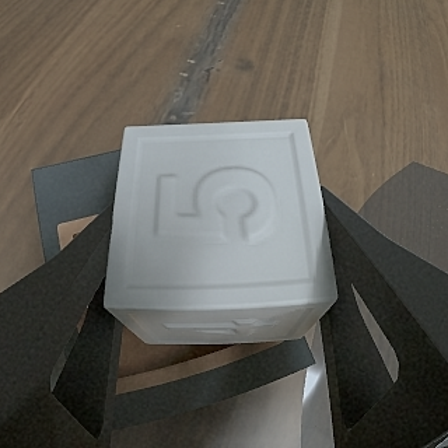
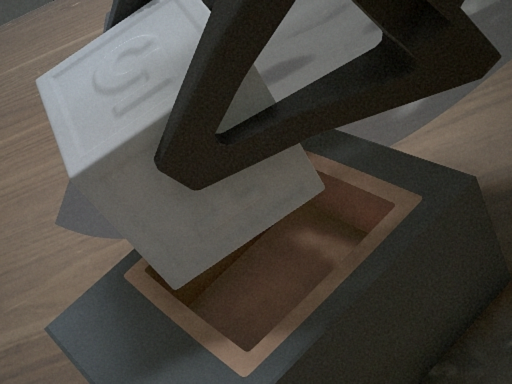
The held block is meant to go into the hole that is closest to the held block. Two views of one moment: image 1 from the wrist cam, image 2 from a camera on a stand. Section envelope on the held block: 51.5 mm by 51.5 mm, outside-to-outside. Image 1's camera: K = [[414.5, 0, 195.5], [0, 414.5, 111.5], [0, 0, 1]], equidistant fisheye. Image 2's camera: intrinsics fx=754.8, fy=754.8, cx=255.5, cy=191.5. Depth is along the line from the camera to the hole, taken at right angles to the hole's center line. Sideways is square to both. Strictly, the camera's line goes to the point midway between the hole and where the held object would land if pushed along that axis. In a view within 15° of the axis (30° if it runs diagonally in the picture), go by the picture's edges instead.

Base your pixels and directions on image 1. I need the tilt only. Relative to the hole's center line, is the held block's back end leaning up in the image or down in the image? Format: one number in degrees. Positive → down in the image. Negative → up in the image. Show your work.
Bottom at [221, 272]
50 mm back along its center line: [217, 206]
If it were straight, that would be at [246, 216]
The difference has a component of 10.8 px up in the image
At about 3.82 px/mm, that's 10.8 / 3.82 = 2.8 mm
Its back end leans asin(2.8 / 50) = 3° that way, so its bottom points down in the image
Answer: -3

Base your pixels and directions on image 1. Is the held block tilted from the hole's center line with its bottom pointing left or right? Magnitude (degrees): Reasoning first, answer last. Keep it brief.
Bottom at [221, 272]
50 mm back along its center line: [217, 206]
If it were straight, that would be at [246, 216]
The difference has a component of 28.0 px left
At about 4.17 px/mm, that's 28.0 / 4.17 = 6.7 mm
Its back end leans asin(6.7 / 50) = 8° that way, so its bottom points right
Answer: Right, 8°

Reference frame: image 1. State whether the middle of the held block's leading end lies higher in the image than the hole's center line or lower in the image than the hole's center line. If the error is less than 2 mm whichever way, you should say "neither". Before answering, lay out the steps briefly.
Bottom at [221, 272], hole at [164, 285]
Gap along the axis ≈ 9.0 mm
Pushed straight in, it lands at [218, 279]
Its miss has a component of 7.5 px up in the image
Scale that way ≈ 2.62 px/mm
Offset = 7.5 / 2.62 = 2.9 mm
Answer: Higher

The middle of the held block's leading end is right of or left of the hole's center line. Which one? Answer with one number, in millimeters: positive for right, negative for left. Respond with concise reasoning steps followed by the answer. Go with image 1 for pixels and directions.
Bottom at [221, 272], hole at [164, 285]
Gap along the axis ≈ 9.0 mm
Pushed straight in, it lands at [218, 279]
Its miss has a component of 54.3 px right
Scale that way ≈ 2.78 px/mm
Offset = 54.3 / 2.78 = 19.5 mm
Answer: 19.5

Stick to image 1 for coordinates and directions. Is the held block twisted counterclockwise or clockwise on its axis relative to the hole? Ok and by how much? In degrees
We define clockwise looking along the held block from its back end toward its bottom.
Clockwise, 18°

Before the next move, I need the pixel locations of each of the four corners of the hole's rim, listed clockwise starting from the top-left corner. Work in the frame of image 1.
[71, 233], [213, 197], [266, 334], [107, 381]

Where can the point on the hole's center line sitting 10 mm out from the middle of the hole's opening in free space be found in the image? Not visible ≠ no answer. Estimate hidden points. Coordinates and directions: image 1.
[164, 278]

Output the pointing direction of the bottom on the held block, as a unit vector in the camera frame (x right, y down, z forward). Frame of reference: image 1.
[0.07, 0.65, 0.75]

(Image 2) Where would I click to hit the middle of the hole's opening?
[262, 239]

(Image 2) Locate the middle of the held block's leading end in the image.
[220, 190]

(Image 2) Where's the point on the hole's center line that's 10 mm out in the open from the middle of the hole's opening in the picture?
[247, 215]

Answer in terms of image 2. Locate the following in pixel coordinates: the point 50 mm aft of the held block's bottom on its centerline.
[133, 72]

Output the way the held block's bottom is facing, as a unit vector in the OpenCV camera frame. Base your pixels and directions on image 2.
[0.42, 0.61, 0.68]

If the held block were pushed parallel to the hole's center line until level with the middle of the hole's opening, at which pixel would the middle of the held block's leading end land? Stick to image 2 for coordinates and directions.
[233, 211]

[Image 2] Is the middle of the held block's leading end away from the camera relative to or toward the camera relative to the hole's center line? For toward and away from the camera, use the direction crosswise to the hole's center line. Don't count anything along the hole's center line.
Away

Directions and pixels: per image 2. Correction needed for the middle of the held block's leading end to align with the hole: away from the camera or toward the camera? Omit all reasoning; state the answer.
Toward

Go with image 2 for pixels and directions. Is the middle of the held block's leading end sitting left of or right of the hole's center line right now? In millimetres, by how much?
Left, 2.8 mm

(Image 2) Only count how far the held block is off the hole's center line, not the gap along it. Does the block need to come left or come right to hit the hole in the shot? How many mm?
Right, 2.8 mm
